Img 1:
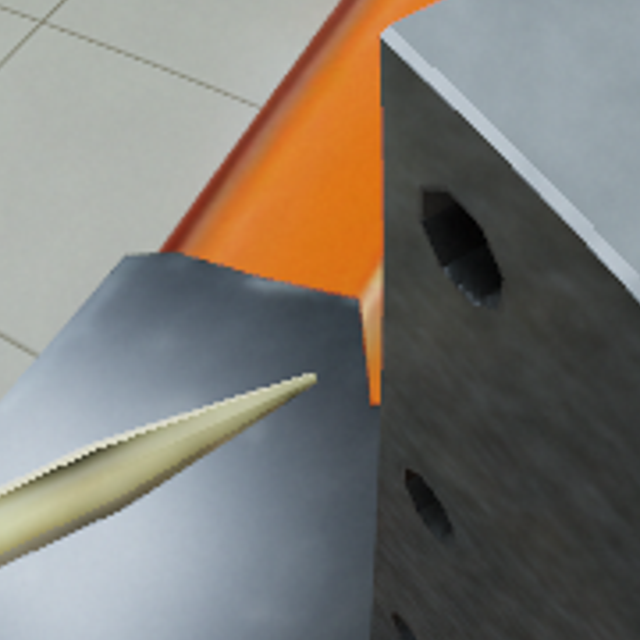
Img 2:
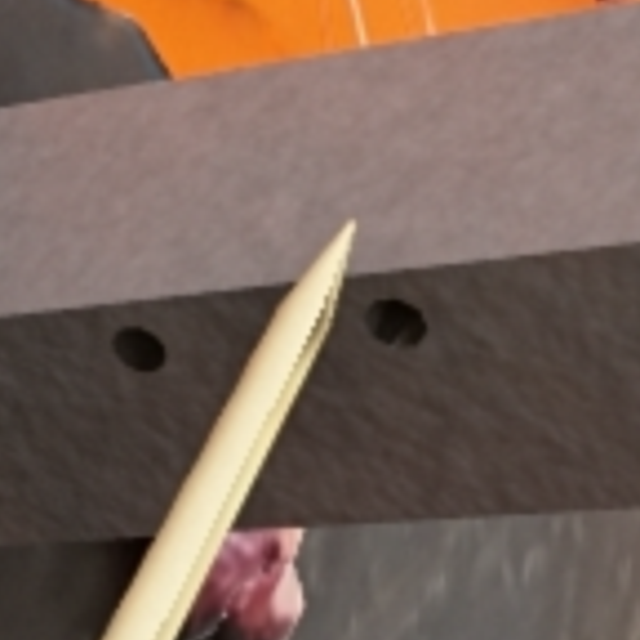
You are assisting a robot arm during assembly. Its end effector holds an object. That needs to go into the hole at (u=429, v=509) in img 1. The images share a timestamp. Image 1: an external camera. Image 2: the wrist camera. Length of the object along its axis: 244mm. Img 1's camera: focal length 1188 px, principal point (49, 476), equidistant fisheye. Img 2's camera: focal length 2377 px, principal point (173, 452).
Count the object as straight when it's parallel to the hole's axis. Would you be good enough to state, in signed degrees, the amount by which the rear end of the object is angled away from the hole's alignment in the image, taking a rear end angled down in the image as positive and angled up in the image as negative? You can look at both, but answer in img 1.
-4°
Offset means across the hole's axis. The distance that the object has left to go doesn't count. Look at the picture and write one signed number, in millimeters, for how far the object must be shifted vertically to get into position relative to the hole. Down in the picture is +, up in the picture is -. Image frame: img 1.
+12 mm
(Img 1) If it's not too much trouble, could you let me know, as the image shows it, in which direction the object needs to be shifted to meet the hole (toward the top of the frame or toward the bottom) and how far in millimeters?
Toward the bottom of the frame, 12 mm
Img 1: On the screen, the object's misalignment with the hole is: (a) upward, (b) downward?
(a) upward
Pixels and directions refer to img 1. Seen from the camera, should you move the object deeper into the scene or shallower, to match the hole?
Shallower
